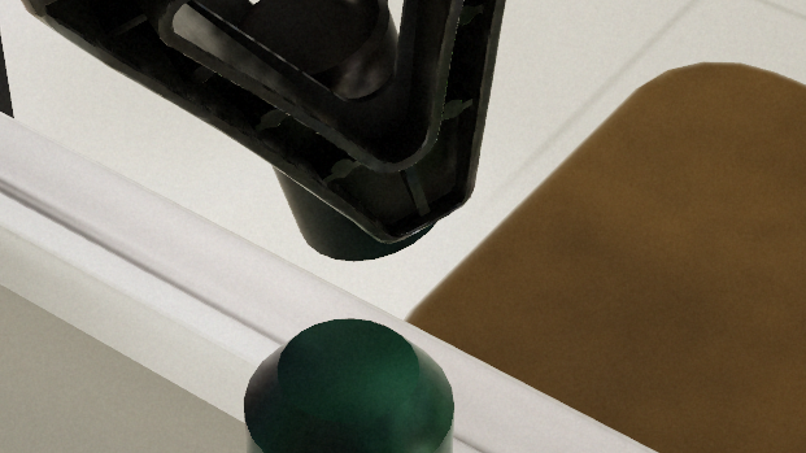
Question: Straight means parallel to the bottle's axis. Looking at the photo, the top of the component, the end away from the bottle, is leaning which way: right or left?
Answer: left

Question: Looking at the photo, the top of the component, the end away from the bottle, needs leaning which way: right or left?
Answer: right

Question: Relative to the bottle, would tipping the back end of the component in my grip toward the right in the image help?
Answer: Yes

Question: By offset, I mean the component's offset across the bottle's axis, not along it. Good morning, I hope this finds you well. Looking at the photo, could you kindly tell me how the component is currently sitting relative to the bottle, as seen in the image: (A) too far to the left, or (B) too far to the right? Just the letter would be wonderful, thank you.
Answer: B

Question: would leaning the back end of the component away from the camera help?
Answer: yes

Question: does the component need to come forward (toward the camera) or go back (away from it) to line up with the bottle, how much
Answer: forward, 15 mm
